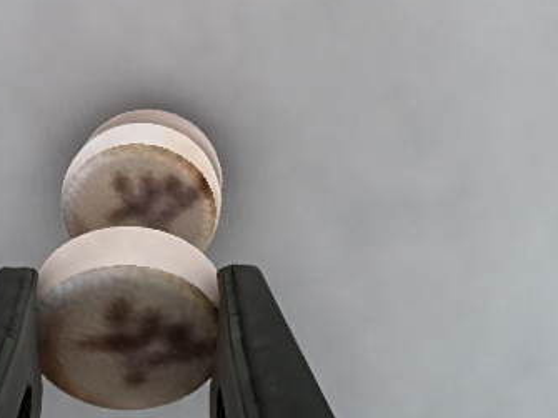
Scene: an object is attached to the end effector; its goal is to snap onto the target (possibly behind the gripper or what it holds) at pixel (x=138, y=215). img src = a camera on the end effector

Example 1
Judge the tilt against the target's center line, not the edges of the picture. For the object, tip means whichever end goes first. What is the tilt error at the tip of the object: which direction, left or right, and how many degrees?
Left, 4°

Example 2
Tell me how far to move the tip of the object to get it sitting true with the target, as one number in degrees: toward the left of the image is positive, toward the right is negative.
-4°

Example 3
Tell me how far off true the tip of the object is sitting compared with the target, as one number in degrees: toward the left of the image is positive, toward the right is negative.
4°

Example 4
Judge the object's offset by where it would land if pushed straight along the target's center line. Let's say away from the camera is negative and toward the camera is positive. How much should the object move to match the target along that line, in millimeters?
+1.7 mm

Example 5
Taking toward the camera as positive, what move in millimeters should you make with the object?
1.7 mm

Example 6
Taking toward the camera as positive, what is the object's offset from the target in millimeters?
-1.7 mm

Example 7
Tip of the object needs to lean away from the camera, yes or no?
Yes
